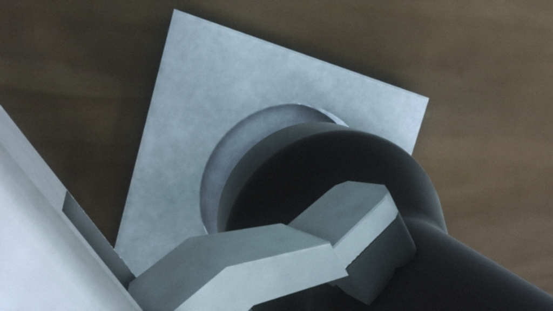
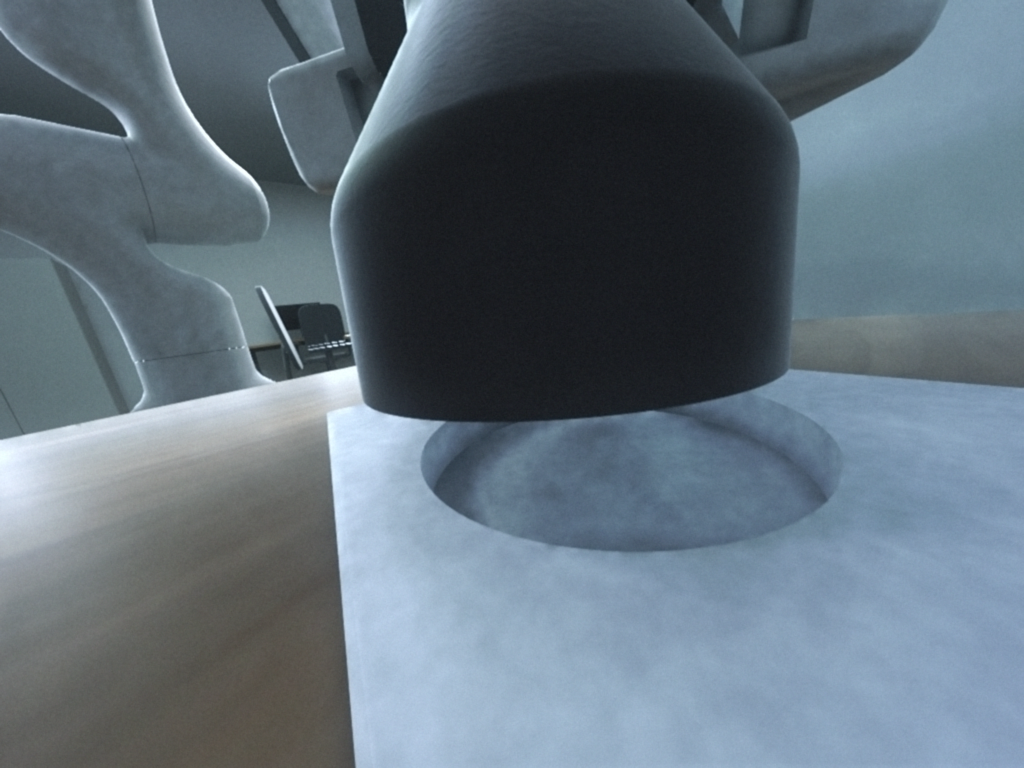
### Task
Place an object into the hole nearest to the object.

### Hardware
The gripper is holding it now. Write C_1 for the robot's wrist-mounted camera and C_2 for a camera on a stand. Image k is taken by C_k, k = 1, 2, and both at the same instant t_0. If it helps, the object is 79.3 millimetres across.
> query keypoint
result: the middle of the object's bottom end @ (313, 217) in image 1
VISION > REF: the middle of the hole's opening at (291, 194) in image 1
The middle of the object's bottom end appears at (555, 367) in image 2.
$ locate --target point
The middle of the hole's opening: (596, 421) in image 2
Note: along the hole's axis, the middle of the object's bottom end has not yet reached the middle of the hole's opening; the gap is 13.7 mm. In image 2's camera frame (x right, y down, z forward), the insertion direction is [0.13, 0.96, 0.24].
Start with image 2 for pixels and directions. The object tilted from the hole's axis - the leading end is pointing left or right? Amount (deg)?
Left, 1 deg
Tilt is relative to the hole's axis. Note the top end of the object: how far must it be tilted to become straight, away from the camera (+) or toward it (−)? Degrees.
-4°
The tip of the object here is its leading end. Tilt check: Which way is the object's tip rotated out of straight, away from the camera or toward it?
The tip is rotated 4° toward the camera.
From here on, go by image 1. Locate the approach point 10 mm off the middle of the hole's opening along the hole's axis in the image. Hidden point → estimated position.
(298, 200)
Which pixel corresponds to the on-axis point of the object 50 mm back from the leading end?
(367, 276)
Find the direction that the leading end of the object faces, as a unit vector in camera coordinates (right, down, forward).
[-0.22, -0.19, 0.96]
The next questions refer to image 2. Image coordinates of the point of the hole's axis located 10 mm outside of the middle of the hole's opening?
(593, 379)
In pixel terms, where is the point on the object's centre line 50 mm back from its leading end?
(535, 116)
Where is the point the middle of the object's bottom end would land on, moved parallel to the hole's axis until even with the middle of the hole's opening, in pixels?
(560, 424)
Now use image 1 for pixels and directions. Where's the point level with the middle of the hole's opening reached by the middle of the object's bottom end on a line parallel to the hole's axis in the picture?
(302, 207)
